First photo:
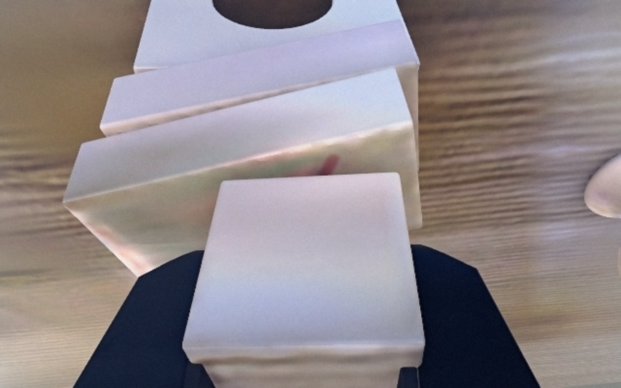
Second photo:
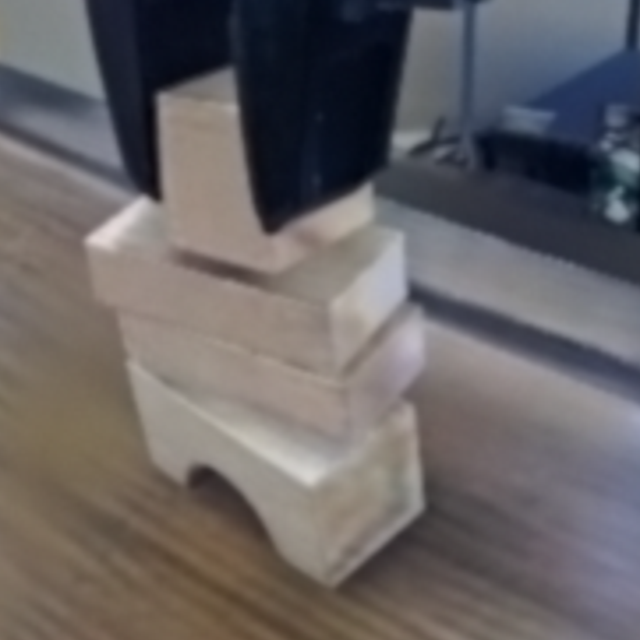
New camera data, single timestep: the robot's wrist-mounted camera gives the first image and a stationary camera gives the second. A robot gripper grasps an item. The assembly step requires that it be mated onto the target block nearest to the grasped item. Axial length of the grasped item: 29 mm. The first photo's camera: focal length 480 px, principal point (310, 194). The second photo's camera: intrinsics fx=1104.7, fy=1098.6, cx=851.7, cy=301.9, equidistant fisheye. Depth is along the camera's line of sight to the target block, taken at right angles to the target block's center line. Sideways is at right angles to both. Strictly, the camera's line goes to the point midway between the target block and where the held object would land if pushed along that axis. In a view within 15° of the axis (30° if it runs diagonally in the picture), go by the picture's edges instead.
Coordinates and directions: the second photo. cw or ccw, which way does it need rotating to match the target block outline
ccw
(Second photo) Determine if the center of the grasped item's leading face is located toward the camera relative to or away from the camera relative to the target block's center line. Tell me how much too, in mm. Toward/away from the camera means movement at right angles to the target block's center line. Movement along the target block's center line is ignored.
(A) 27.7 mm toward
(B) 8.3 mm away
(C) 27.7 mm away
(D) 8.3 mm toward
D
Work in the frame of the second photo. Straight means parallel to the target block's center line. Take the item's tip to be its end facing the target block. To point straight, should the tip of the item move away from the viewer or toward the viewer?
away
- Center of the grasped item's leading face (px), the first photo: (315, 232)
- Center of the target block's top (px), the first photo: (256, 217)
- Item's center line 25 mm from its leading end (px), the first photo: (310, 367)
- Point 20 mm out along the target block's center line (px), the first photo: (257, 319)
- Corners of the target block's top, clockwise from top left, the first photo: (57, 203), (414, 122), (424, 229), (143, 285)
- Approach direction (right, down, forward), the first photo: [-0.08, -0.76, 0.65]
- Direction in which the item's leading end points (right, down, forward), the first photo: [0.03, -0.70, 0.71]
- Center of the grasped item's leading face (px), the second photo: (271, 233)
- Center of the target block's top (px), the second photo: (238, 235)
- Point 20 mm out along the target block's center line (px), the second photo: (228, 141)
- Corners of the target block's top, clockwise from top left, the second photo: (82, 240), (169, 175), (404, 231), (327, 309)
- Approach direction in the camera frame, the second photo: [-0.17, 0.83, 0.53]
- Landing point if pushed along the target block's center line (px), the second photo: (273, 252)
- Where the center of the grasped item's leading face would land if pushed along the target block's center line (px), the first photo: (313, 214)
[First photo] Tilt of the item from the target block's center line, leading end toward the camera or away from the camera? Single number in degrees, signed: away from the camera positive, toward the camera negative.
+5.0
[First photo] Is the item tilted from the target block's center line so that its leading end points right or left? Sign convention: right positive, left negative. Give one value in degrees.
+6.4
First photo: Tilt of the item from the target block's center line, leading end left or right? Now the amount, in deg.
Right, 6.4 degrees
